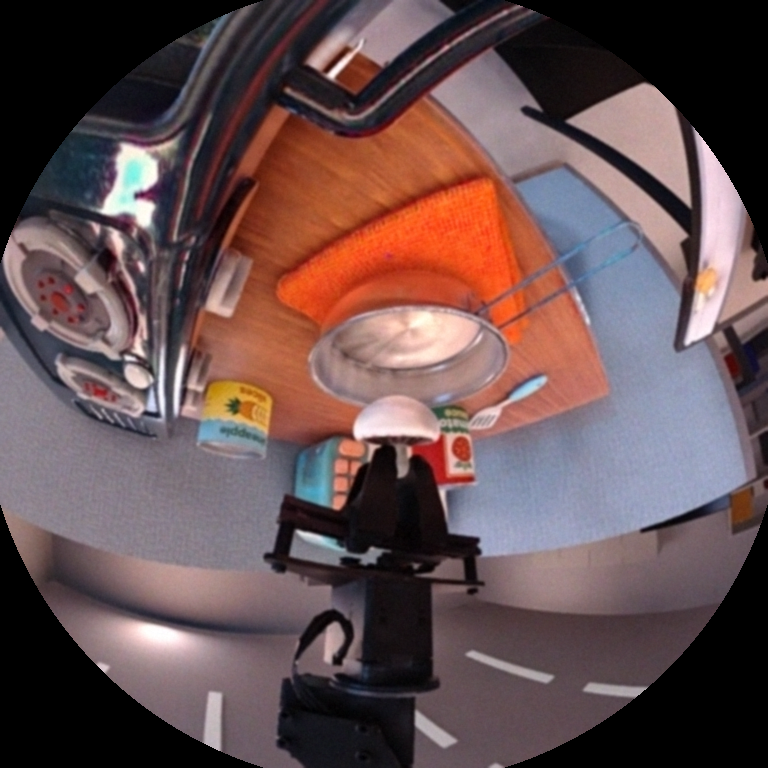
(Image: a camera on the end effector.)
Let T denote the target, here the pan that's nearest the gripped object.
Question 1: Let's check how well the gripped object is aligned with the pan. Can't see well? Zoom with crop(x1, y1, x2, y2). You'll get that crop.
crop(260, 210, 610, 560)
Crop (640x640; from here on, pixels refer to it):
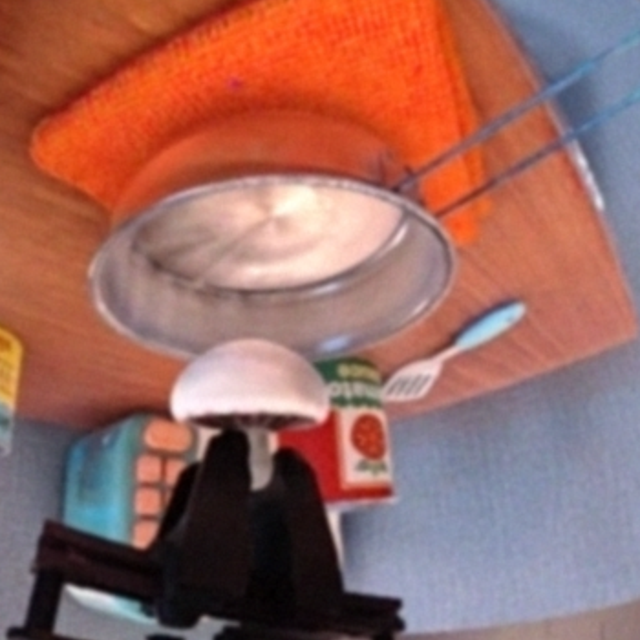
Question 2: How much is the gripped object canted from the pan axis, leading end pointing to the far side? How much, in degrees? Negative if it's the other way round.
-7
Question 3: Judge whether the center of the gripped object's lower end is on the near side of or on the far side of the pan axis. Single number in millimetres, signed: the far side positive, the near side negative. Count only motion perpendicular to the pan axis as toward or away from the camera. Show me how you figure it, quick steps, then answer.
Leading end at (250, 341), pan at (270, 301)
Gap along the axis ≈ 4.6 mm
Pushed straight in, it lands at (250, 327)
Its miss has a component of 25.3 px to the far side
Scale that way ≈ 1.57 px/mm
Offset = 25.3 / 1.57 = 16.1 mm
=> 16.1
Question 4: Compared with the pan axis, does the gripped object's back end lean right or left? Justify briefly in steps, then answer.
Leading end at (250, 341)
30 mm back along its center line: (250, 443)
If it were straight, that would be at (255, 441)
The difference has a component of 5.7 px left
At about 3.59 px/mm, that's 5.7 / 3.59 = 1.6 mm
Its back end leans asin(1.6 / 30) = 3° that way, so its leading end points right
=> Left
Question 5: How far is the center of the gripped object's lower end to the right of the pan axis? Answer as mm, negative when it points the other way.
-6.4
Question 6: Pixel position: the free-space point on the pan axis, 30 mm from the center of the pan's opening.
(278, 408)
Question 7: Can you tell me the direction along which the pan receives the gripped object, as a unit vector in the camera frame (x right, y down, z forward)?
[-0.02, -0.90, 0.44]
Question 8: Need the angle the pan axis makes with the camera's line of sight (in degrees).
62 degrees
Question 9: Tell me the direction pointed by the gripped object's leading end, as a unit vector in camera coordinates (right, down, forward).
[0.02, -0.94, 0.33]
